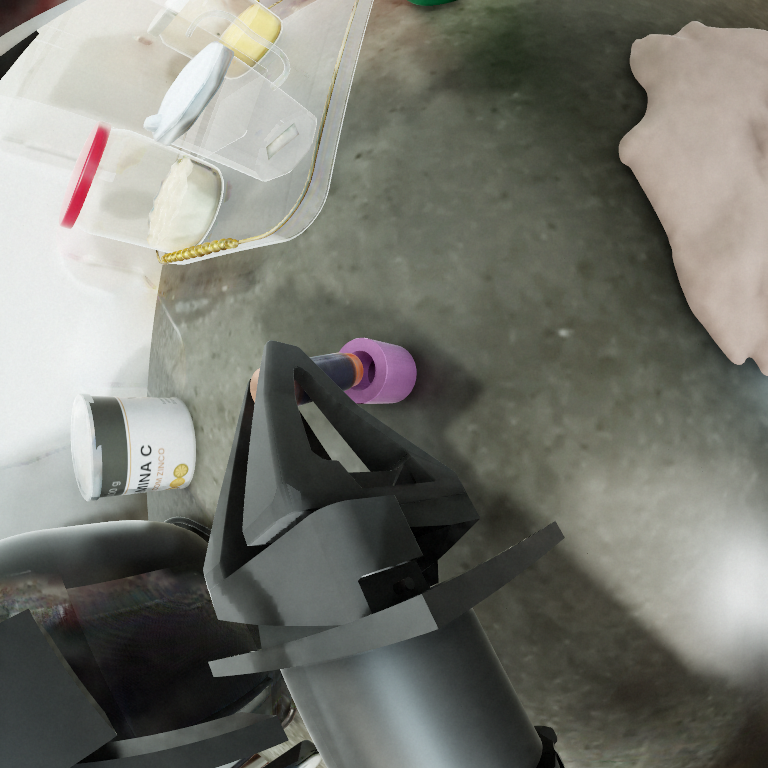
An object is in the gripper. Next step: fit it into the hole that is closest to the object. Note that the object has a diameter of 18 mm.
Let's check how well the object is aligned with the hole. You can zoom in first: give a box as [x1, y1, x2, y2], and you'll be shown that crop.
[270, 320, 410, 460]
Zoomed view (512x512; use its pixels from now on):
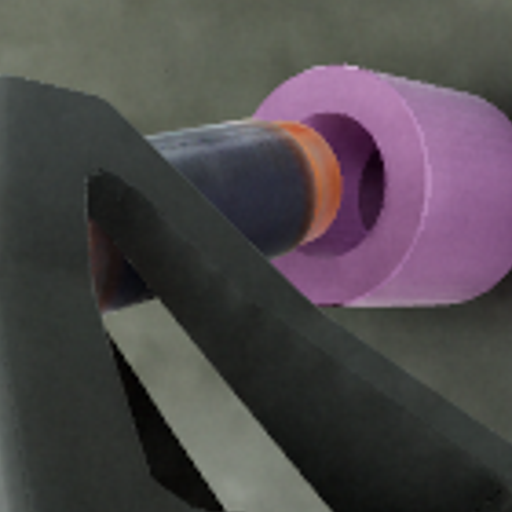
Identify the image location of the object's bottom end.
[289, 182]
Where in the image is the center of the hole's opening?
[324, 185]
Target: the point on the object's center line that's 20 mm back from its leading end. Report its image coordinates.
[201, 203]
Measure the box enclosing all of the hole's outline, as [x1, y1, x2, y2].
[267, 112, 385, 258]
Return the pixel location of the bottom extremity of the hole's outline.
[316, 258]
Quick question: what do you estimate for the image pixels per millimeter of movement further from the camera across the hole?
6.0
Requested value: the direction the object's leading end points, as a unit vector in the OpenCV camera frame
[0.44, -0.16, 0.88]
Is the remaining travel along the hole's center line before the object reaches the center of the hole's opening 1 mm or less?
no
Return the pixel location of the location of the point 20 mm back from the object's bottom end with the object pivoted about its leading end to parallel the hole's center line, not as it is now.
[187, 171]
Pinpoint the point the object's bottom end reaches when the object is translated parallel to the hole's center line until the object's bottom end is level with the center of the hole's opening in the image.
[323, 185]
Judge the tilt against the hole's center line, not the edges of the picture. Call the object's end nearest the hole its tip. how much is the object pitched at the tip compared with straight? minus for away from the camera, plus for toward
-7°
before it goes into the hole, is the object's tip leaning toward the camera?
no
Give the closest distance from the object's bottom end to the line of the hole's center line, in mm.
0 mm
